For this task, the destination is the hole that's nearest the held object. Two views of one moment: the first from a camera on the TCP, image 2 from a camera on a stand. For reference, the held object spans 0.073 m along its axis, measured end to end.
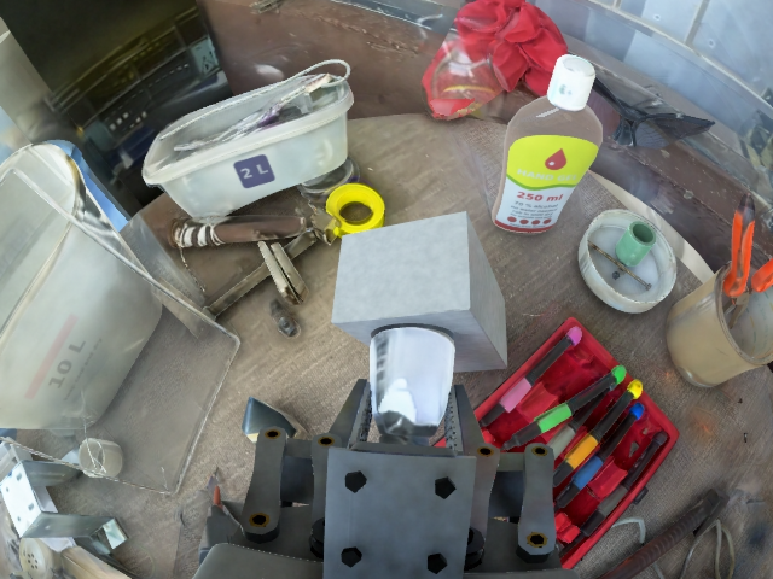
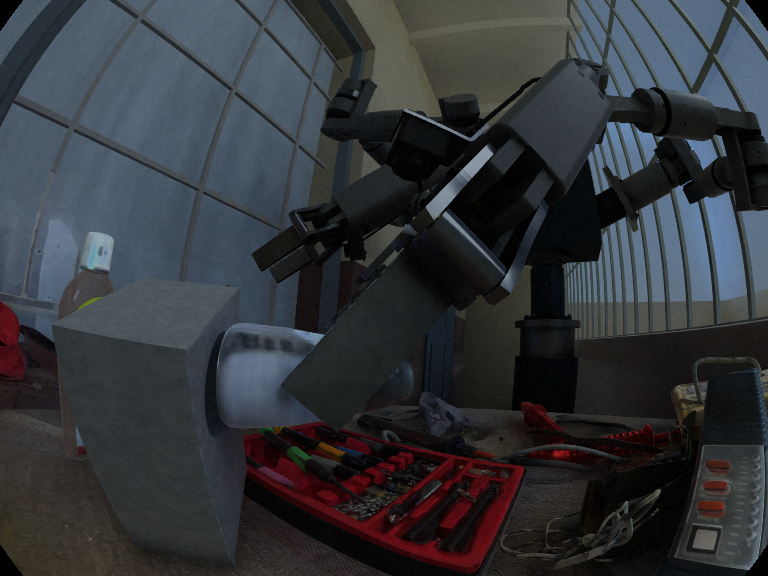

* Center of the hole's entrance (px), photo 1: [412, 336]
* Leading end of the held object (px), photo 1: [412, 339]
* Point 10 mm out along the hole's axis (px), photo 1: [411, 354]
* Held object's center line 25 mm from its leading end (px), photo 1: [410, 386]
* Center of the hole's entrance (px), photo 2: [220, 384]
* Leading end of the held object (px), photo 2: [228, 373]
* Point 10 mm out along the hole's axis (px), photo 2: [245, 387]
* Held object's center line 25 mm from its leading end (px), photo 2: [291, 379]
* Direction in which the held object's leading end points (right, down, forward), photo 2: [-0.96, -0.08, -0.25]
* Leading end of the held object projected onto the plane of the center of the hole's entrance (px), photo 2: [221, 373]
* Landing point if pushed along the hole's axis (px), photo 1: [412, 334]

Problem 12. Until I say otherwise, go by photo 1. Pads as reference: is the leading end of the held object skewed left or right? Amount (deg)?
1.2° left

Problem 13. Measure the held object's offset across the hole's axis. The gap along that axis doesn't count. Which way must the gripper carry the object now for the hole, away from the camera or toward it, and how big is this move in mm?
Away from the camera, 4 mm.

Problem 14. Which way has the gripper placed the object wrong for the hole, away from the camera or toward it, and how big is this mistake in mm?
Toward the camera, 4 mm.

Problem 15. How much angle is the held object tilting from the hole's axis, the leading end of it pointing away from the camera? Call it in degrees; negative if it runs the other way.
0.7
